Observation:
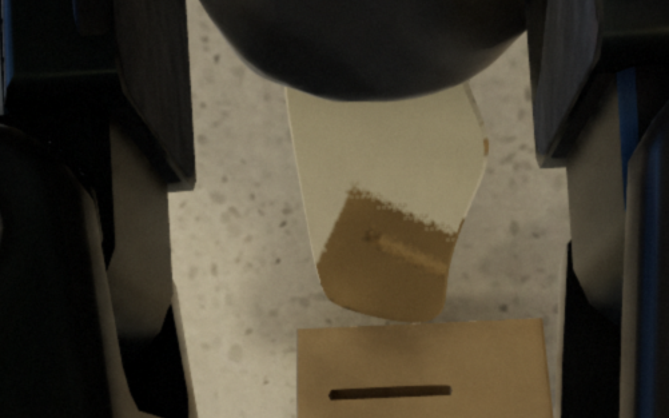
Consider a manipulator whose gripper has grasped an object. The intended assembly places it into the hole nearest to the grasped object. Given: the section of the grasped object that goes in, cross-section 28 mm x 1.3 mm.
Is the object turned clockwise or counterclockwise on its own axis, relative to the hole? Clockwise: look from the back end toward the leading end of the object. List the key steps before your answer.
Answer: Across its leading end, its midline runs from (357, 311) to (408, 321)
Matched to the hole, that would run from (357, 318) to (409, 315)
So it's rolled about 14° clockwise
Final answer: Clockwise
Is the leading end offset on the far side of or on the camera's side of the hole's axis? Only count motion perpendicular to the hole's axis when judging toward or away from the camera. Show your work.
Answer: Leading end at (383, 316), hole at (390, 392)
Gap along the axis ≈ 6.1 mm
Pushed straight in, it lands at (384, 328)
Its miss has a component of 64.0 px away from the camera
Scale that way ≈ 3.72 px/mm
Offset = 64.0 / 3.72 = 17.2 mm
Final answer: Far side
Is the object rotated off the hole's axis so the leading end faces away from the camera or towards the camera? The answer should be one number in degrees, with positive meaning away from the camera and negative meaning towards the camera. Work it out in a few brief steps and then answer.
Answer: If it were straight, the object would be seen about 28° from end-on
It's seen about 13° from end-on
Its back end leans 28 - 13 = 15° towards the camera, so its leading end points away from the camera
Final answer: 15
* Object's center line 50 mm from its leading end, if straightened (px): (375, 200)
